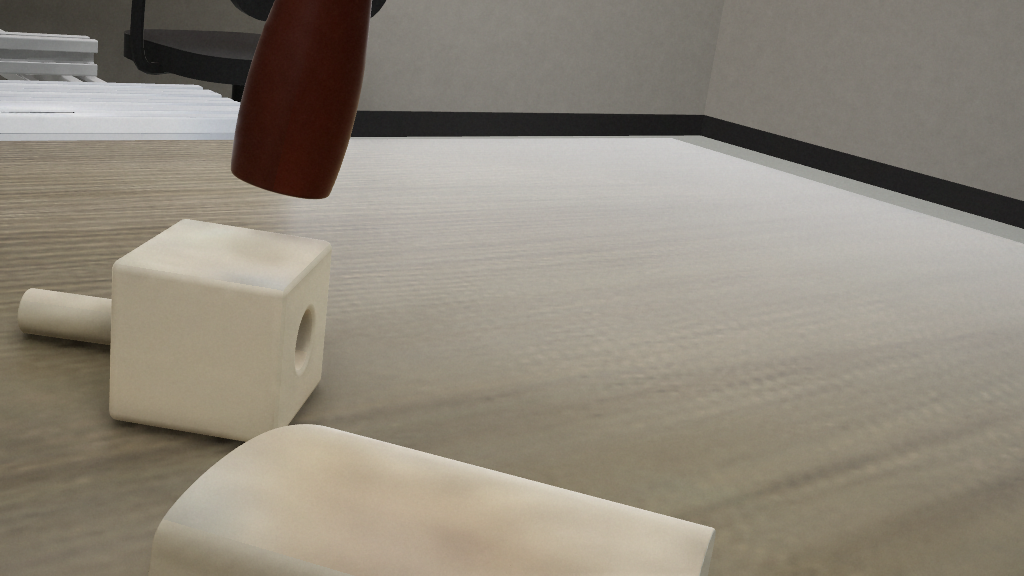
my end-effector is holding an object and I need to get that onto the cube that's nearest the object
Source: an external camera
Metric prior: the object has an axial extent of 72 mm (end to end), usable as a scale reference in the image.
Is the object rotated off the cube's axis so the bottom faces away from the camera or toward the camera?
Toward

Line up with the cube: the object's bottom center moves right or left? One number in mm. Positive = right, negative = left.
-7.7

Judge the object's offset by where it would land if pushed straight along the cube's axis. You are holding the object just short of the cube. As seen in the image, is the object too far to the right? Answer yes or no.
Yes

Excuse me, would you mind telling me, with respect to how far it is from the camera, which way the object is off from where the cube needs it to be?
Too far from the camera

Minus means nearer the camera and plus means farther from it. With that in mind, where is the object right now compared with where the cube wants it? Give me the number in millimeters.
+2.1 mm

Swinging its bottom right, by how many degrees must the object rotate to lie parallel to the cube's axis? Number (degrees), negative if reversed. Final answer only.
+10

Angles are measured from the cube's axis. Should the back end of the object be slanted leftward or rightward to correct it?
It should be slanted leftward.
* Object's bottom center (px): (279, 185)
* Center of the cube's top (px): (229, 248)
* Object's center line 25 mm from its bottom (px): (315, 42)
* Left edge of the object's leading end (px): (228, 172)
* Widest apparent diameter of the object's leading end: 104 px
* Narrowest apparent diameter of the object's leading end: 19 px
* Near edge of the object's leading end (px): (280, 195)
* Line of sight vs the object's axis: 79°
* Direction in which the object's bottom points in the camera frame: [-0.28, 0.93, 0.22]
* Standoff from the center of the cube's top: 11.4 mm
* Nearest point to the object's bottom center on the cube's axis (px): (233, 184)
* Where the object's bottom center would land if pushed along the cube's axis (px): (275, 248)
